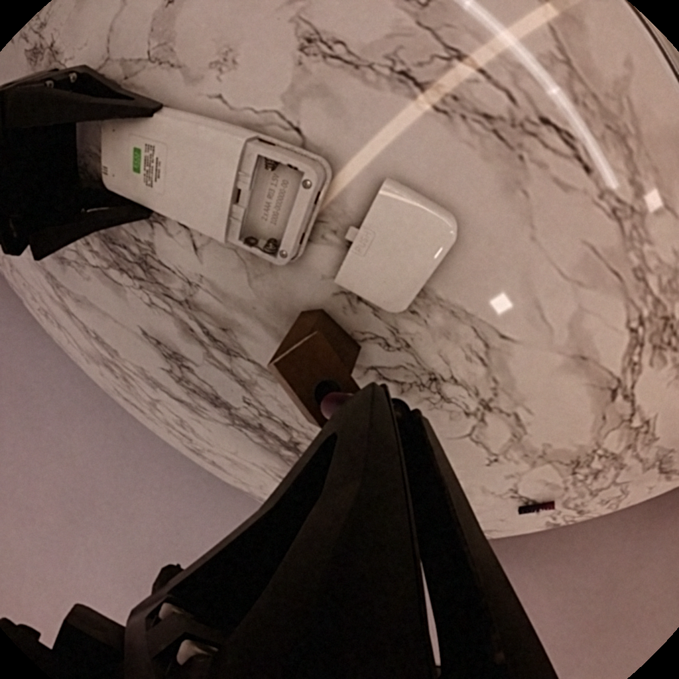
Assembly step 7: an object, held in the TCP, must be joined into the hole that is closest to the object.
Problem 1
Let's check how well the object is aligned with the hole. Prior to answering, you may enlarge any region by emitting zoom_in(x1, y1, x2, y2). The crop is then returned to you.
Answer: zoom_in(260, 360, 360, 460)
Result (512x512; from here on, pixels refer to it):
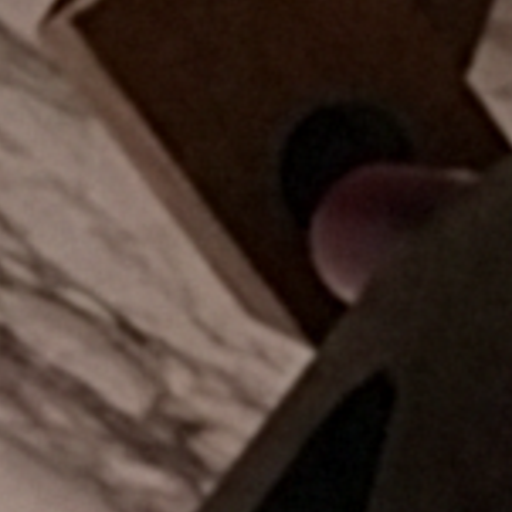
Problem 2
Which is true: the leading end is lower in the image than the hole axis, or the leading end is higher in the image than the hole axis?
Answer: lower
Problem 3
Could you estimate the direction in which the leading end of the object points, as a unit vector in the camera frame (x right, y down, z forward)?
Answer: [-0.35, 0.12, 0.93]
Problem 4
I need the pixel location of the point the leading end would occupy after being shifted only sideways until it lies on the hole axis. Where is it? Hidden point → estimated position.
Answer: (420, 182)
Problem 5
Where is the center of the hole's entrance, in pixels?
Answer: (349, 173)
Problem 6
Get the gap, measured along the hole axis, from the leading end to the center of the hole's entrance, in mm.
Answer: 17
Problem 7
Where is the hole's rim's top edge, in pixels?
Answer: (362, 103)
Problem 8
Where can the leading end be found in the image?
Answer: (376, 235)
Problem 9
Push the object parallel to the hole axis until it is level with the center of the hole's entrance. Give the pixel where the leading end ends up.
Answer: (310, 218)
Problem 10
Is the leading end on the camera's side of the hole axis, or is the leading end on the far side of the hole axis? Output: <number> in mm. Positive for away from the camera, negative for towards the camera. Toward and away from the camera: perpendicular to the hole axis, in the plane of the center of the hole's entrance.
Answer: -3
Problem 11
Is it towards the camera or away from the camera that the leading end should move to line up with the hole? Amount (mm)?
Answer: 3 mm away
